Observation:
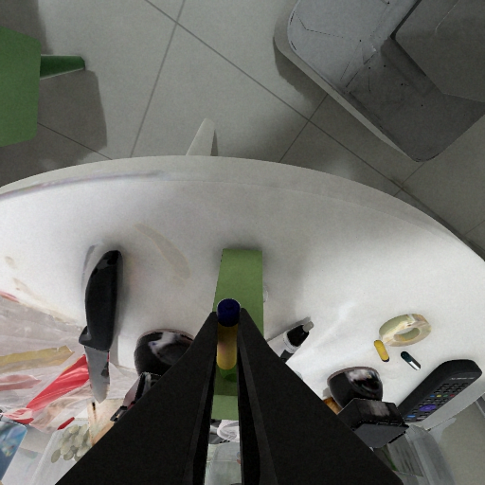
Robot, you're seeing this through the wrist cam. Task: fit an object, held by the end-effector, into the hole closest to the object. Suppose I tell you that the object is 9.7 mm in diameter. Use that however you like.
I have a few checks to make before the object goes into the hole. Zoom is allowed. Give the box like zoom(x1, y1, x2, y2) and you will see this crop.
zoom(190, 300, 290, 400)
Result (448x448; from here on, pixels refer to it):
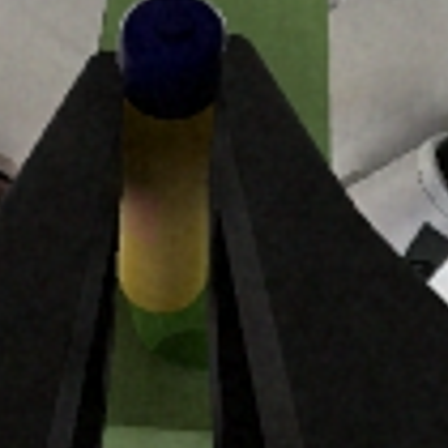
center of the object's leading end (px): (162, 272)
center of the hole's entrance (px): (199, 297)
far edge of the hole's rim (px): (199, 231)
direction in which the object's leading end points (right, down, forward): [-0.06, 0.81, 0.58]
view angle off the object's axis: 29°
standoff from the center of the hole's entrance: 4.1 mm
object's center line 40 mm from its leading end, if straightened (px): (162, 49)
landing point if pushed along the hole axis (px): (162, 290)

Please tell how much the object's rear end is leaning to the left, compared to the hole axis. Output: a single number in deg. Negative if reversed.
-1

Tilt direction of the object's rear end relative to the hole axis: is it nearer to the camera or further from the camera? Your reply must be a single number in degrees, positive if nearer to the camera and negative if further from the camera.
-3

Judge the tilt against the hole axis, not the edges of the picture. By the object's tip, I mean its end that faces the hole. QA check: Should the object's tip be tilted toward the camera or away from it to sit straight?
The tip should be tilted 3° away from the camera.
